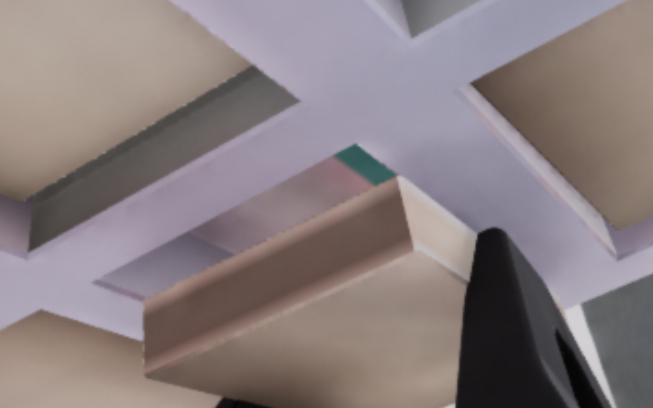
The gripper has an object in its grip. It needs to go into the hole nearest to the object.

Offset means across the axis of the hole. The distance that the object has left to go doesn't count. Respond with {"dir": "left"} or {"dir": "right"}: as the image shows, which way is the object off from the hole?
{"dir": "right"}
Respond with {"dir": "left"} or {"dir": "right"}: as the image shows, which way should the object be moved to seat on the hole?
{"dir": "left"}
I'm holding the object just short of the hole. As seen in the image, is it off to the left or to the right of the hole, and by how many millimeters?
To the right, 3.7 mm
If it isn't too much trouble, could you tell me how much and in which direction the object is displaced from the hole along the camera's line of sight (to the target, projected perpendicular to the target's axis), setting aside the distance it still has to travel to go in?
2.3 mm toward the camera
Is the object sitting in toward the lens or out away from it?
in
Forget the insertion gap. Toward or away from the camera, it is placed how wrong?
Too much toward the camera
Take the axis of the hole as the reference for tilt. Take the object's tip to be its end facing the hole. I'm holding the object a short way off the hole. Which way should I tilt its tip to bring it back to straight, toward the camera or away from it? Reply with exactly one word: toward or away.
away
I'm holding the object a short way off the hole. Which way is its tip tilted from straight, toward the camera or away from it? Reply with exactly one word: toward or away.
toward
